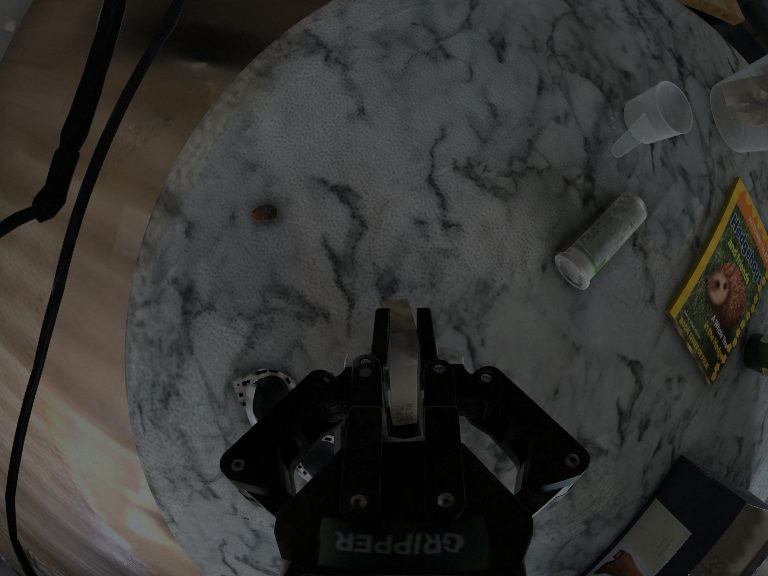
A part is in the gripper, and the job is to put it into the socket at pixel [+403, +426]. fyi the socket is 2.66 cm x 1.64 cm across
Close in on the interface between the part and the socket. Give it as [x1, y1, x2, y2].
[310, 320, 490, 500]
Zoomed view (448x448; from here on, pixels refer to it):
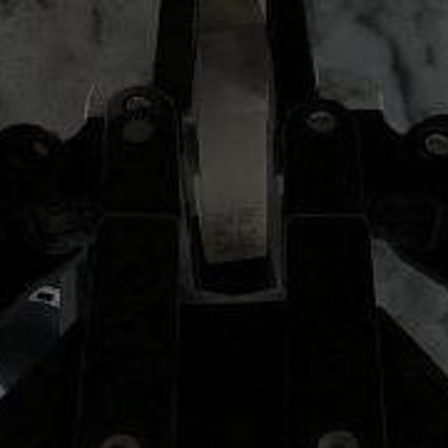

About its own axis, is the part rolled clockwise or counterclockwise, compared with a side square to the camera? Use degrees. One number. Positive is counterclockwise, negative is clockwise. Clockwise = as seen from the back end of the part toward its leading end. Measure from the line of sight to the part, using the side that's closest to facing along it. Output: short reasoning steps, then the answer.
Across its leading end, its midline runs from [200, 225] to [258, 216]
Square to the camera, that would run from [199, 224] to [259, 218]
So it's rolled about 4° counterclockwise
Answer: +4

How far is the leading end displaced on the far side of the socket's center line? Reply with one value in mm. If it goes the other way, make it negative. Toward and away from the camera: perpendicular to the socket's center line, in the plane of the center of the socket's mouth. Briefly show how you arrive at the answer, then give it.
Leading end at [229, 221], socket at [232, 264]
Gap along the axis ≈ 3.5 mm
Pushed straight in, it lands at [230, 229]
Its miss has a component of 35.1 px away from the camera
Scale that way ≈ 3.28 px/mm
Offset = 35.1 / 3.28 = 10.7 mm
Answer: +10.7

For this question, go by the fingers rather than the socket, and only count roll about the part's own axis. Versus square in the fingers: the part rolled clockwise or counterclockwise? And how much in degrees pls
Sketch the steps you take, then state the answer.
Across its leading end, its midline runs from [200, 225] to [258, 216]
Square in the fingers, that would run from [199, 222] to [259, 220]
So it's rolled about 8° counterclockwise
Answer: 8° counterclockwise

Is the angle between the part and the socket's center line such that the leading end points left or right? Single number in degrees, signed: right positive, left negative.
0
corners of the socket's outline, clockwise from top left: [194, 225], [257, 217], [272, 305], [203, 313]
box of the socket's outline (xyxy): [194, 217, 272, 313]
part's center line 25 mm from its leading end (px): [223, 158]
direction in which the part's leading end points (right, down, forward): [0.09, 0.82, 0.56]
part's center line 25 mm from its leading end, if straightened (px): [224, 159]
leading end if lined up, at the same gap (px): [231, 256]
